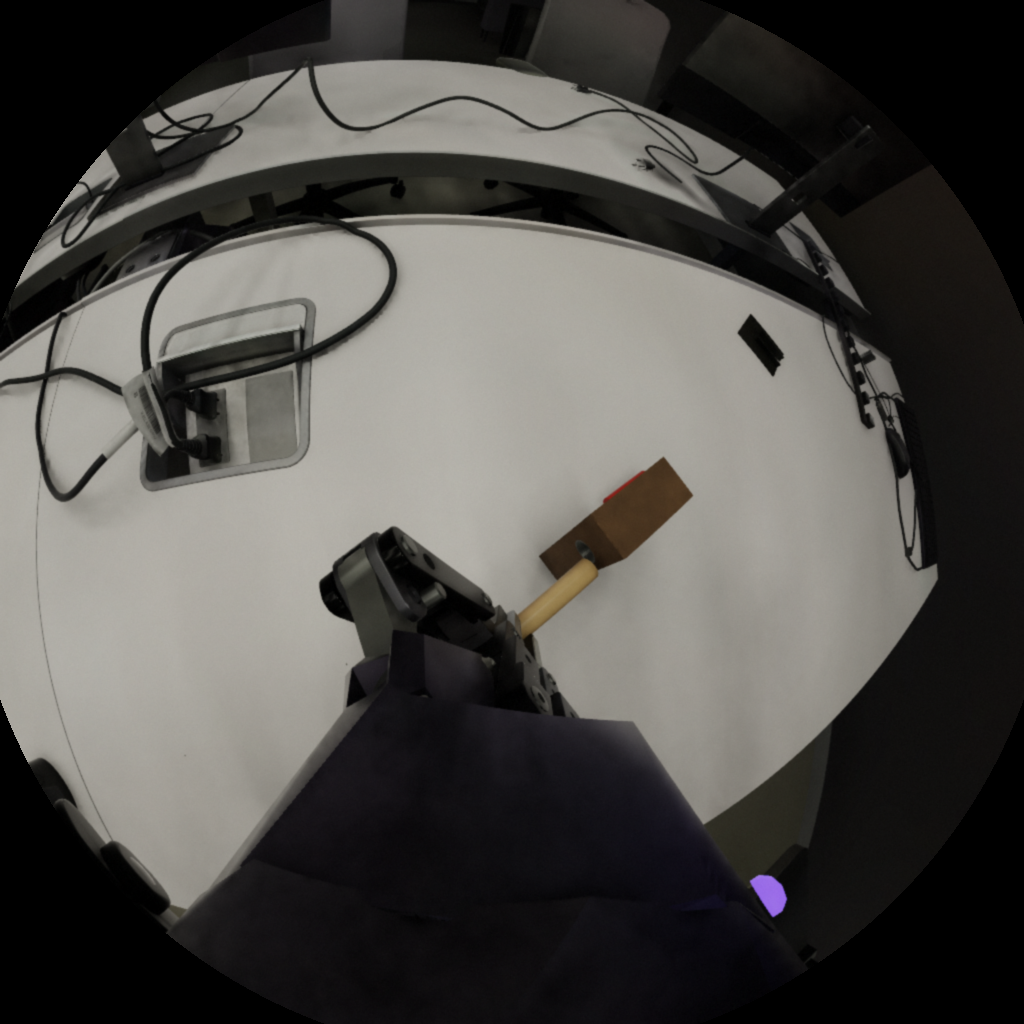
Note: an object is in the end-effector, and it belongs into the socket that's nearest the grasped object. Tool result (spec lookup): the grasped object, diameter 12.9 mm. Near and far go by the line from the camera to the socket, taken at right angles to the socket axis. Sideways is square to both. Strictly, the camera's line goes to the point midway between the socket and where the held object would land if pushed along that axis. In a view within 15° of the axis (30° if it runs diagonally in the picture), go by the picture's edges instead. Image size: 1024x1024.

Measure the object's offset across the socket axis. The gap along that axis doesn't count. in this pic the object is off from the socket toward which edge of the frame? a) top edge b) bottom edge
b
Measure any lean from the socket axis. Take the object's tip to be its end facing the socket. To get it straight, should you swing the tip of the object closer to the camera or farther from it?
closer
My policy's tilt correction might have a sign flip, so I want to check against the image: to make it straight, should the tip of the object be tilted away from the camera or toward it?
The tip should be tilted toward the camera.
